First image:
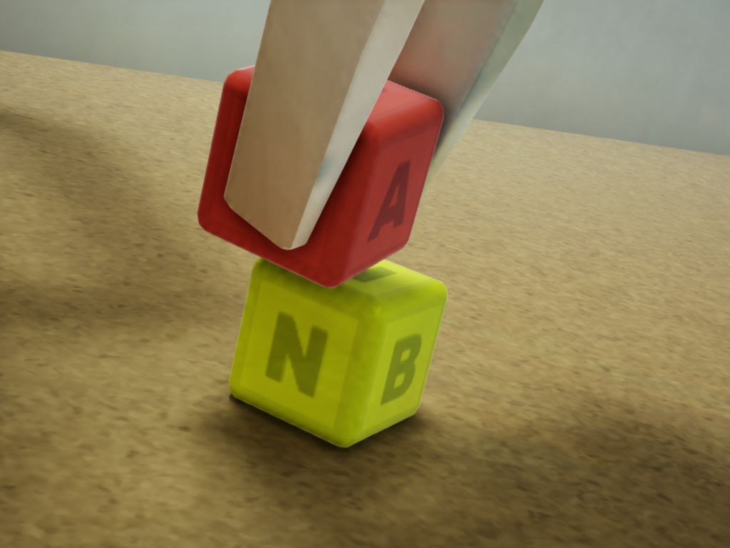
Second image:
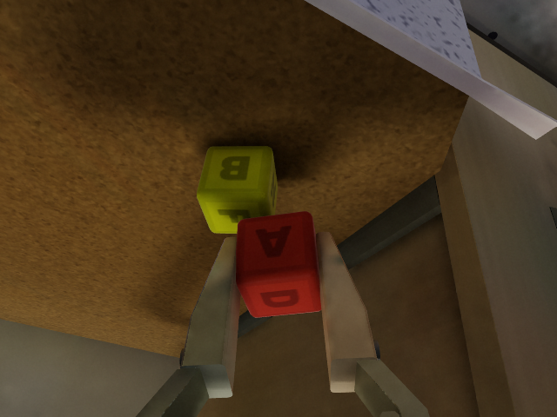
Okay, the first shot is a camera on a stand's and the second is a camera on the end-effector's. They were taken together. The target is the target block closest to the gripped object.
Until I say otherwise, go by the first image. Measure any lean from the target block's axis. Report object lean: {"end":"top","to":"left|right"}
{"end":"top","to":"right"}

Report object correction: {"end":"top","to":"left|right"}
{"end":"top","to":"left"}

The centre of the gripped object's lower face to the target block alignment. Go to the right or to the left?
right

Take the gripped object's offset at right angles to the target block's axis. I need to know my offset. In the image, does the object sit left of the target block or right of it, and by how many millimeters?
Left of it, 12.3 mm

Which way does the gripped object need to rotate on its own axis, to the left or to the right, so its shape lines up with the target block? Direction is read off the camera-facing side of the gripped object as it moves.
left

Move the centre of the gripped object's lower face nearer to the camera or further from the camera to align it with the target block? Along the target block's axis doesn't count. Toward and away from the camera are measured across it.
further

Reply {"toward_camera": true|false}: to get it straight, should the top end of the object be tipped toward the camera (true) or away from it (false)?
{"toward_camera": false}

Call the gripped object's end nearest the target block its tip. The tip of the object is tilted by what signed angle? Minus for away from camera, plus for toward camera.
-8.0°
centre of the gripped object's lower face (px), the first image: (302, 241)
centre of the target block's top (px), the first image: (355, 268)
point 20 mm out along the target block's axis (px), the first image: (375, 182)
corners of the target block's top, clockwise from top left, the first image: (255, 253), (334, 236), (450, 281), (379, 304)
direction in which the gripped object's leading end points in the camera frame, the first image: [-0.24, 0.88, 0.41]
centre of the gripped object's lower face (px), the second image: (279, 234)
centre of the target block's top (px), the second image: (235, 217)
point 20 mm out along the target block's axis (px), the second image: (229, 252)
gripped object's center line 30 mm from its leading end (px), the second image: (281, 289)
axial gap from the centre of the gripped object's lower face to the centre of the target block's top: 8.7 mm
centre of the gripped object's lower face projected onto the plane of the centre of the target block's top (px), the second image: (281, 220)
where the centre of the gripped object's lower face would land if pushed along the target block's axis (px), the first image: (293, 280)
